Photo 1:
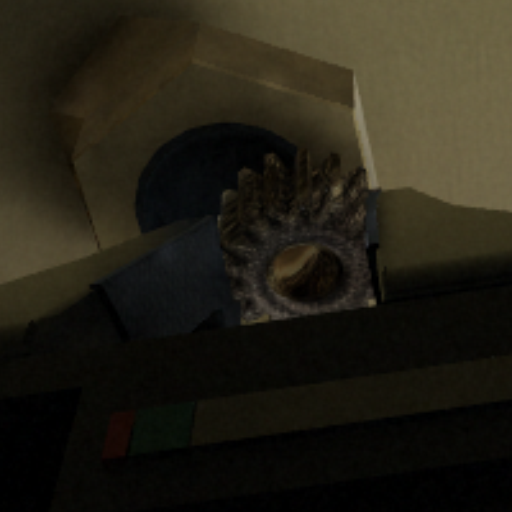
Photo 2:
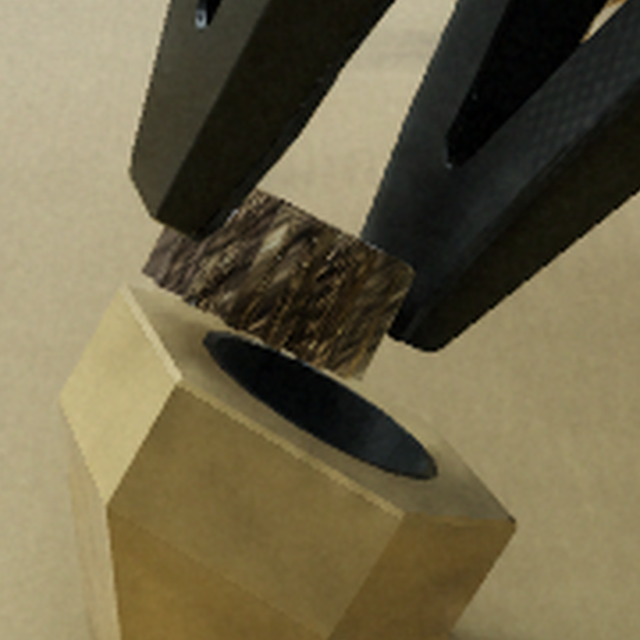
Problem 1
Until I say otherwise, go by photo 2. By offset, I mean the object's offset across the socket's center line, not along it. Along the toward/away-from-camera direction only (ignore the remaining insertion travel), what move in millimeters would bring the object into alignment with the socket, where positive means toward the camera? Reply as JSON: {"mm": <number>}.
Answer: {"mm": -3.0}

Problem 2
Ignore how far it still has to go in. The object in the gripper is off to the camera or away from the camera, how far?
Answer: To the camera, 3.0 mm.

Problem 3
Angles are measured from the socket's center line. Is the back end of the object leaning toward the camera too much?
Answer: No

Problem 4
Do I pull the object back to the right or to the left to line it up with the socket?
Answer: right

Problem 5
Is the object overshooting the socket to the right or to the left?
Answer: left

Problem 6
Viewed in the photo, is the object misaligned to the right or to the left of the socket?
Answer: Left

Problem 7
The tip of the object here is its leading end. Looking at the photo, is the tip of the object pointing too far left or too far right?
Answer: It's pointing too far right.
